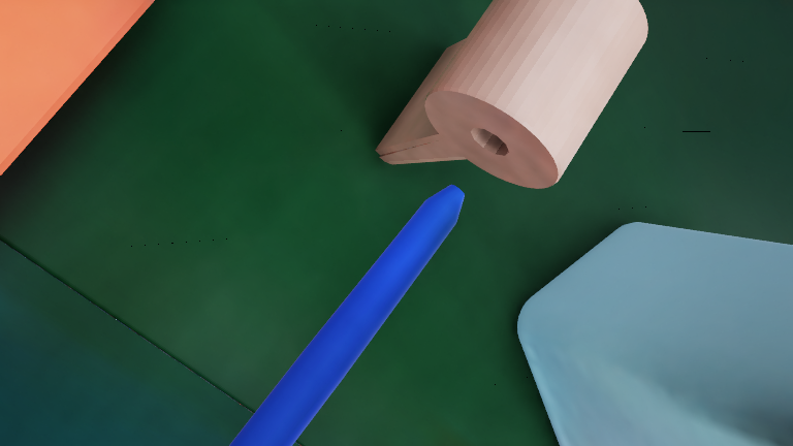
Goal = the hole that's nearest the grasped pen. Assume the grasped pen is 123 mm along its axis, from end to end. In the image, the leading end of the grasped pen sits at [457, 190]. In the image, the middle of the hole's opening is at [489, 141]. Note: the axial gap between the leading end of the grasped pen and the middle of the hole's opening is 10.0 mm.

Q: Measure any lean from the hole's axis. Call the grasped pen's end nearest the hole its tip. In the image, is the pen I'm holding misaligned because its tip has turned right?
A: Yes
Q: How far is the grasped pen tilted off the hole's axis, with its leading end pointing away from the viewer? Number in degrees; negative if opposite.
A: 1
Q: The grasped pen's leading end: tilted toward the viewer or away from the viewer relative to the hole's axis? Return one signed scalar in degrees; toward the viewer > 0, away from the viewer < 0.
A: -1
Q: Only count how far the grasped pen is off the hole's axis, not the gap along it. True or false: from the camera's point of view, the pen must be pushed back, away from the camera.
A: False
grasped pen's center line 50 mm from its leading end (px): [270, 433]
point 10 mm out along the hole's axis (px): [459, 188]
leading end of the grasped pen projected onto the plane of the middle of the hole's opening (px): [487, 144]
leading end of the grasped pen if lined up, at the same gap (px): [459, 188]
